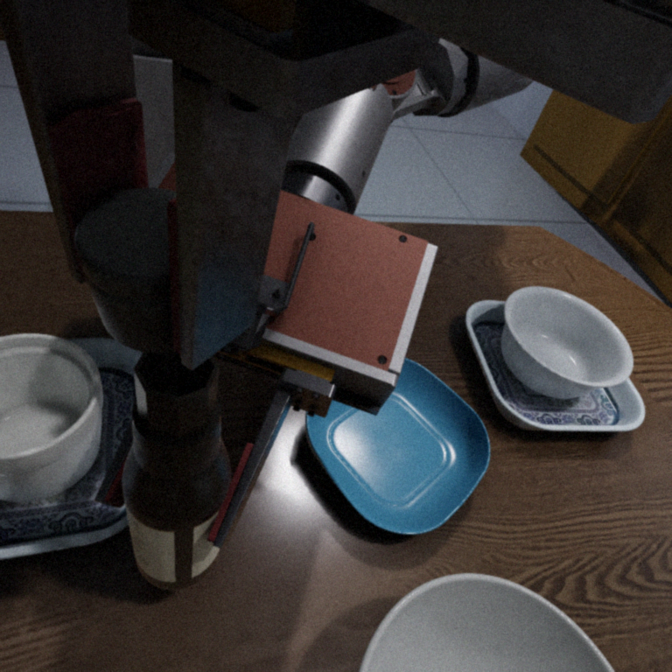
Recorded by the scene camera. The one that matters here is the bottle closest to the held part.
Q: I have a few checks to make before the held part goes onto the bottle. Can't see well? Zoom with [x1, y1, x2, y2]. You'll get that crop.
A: [0, 120, 360, 480]
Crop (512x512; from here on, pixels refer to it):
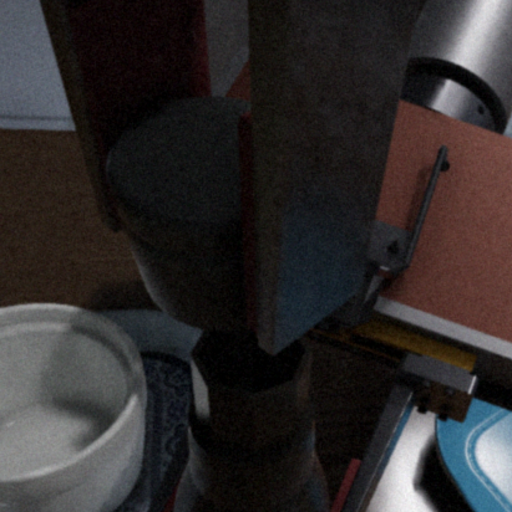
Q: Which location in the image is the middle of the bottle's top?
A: (252, 352)
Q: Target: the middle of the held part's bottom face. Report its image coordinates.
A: (233, 261)
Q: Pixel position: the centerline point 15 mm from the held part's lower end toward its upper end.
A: (221, 205)
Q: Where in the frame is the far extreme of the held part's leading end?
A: (231, 201)
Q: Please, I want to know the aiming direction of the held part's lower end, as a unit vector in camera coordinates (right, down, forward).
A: [-0.13, 0.58, 0.80]
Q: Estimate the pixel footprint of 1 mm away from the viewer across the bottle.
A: 3.5
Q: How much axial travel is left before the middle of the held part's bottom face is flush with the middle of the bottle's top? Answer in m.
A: 0.0313 m
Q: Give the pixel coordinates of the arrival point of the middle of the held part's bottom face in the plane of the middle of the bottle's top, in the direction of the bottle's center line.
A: (237, 363)
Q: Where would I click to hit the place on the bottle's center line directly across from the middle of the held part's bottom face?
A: (250, 250)
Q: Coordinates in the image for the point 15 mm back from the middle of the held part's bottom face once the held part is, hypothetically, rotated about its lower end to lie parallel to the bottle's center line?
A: (231, 199)
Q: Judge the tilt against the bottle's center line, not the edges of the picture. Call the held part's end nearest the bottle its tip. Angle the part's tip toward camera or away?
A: toward
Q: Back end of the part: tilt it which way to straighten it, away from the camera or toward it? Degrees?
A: Away from the camera, 6°
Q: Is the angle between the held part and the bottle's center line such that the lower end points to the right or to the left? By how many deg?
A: 6 degrees right
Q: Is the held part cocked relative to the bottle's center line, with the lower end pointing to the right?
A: yes
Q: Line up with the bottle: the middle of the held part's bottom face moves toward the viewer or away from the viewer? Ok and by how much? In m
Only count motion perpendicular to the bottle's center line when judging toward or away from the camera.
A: 0.0031 m away
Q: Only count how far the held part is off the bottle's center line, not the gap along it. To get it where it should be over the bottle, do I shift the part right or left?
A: right
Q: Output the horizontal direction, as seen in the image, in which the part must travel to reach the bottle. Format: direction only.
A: right
